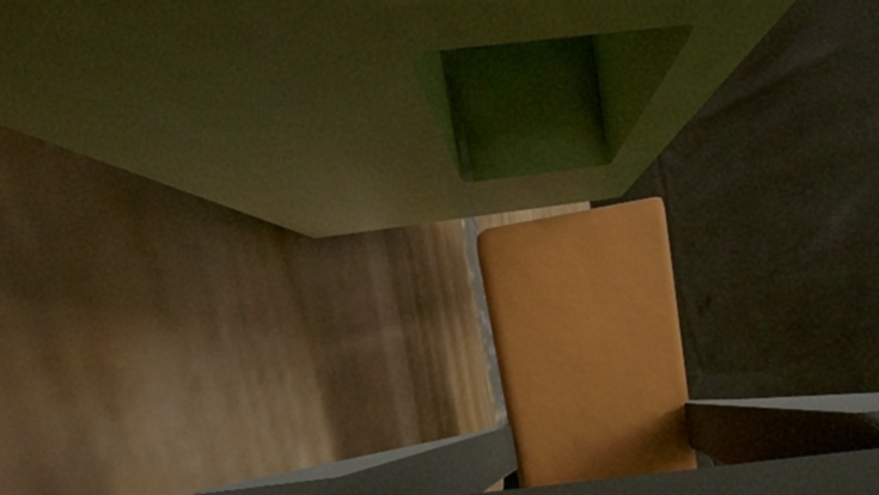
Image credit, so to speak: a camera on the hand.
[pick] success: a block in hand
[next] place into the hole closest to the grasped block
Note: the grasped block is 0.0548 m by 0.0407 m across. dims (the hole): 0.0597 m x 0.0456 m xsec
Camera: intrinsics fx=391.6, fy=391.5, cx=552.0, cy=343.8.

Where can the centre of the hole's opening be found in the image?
(543,128)
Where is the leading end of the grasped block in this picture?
(571,230)
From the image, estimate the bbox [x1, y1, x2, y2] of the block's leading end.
[473, 192, 662, 252]
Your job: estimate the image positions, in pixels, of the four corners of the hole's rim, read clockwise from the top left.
(406,53), (697,23), (610,164), (462,183)
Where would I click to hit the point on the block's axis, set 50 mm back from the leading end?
(597,406)
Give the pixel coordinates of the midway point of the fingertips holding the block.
(600,433)
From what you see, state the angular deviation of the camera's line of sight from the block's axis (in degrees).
81 deg
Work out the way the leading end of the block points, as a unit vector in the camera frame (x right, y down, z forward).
[-0.16, -0.98, -0.12]
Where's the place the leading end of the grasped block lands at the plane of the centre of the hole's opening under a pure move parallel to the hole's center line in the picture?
(559,152)
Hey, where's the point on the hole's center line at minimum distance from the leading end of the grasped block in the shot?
(557,220)
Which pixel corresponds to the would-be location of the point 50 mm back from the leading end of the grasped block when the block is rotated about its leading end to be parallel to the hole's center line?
(596,407)
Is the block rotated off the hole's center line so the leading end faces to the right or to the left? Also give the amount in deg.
Left, 1 deg
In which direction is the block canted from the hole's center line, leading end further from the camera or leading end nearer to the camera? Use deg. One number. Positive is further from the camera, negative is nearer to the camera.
-1
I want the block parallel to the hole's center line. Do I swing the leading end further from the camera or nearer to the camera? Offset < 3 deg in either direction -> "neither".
neither
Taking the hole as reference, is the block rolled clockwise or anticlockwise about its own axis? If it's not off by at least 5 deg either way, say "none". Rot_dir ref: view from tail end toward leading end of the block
Anticlockwise
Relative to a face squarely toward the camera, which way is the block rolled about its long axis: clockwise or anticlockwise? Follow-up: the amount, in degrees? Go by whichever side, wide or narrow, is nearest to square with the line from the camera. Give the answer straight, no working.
Anticlockwise, 1 deg
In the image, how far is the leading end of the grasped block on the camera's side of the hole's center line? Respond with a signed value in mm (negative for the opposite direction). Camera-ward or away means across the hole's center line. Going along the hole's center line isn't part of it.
-15.7
